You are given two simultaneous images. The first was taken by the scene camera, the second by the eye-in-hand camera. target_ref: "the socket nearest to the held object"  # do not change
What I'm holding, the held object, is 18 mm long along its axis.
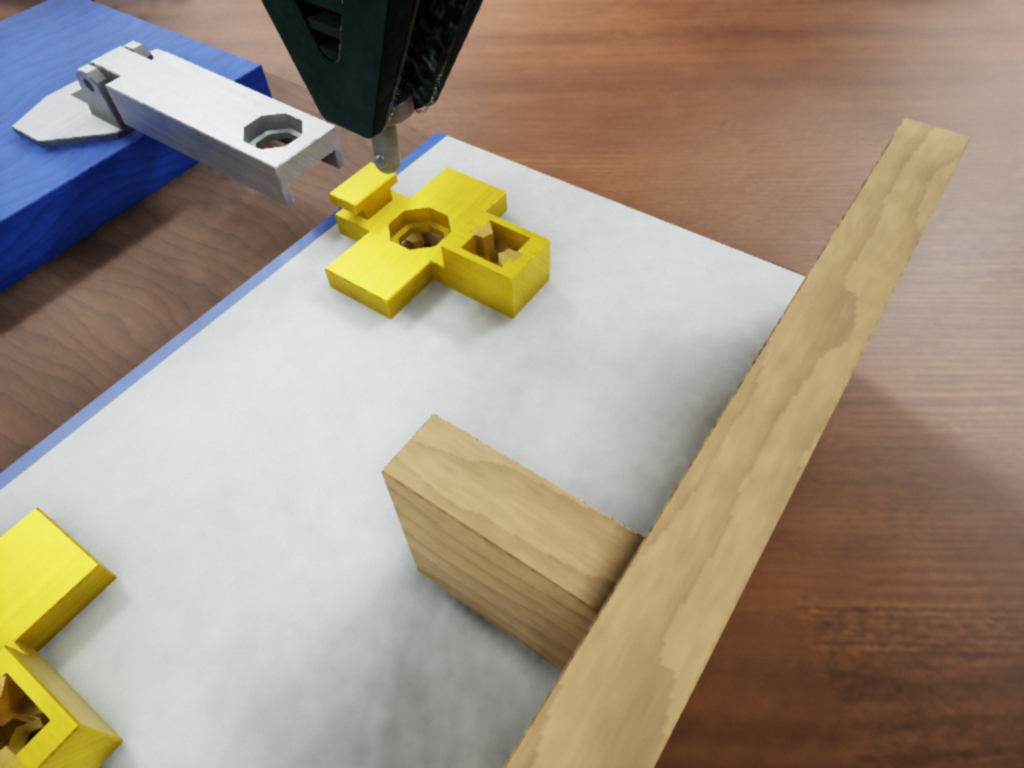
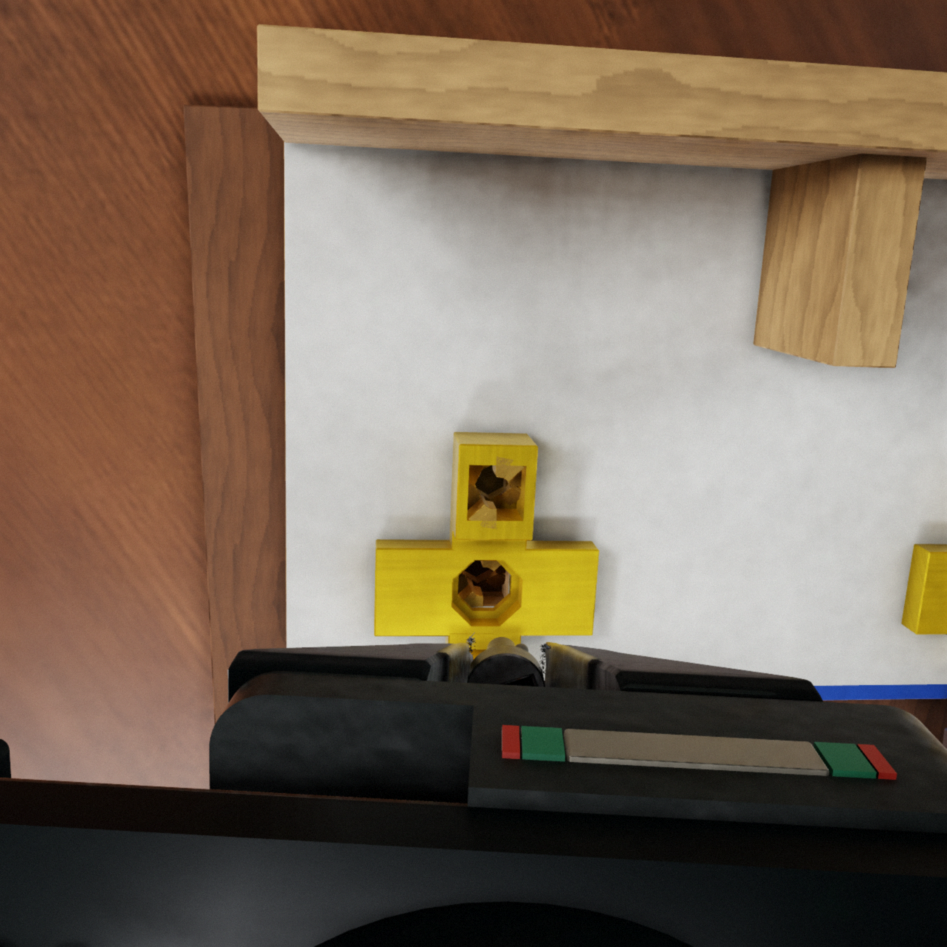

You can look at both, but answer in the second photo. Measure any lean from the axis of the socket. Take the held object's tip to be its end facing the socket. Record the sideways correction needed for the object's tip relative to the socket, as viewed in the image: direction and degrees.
Left, 5.2°

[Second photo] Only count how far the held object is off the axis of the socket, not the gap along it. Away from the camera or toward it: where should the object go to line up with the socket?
Toward it

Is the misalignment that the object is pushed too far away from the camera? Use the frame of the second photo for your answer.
Yes
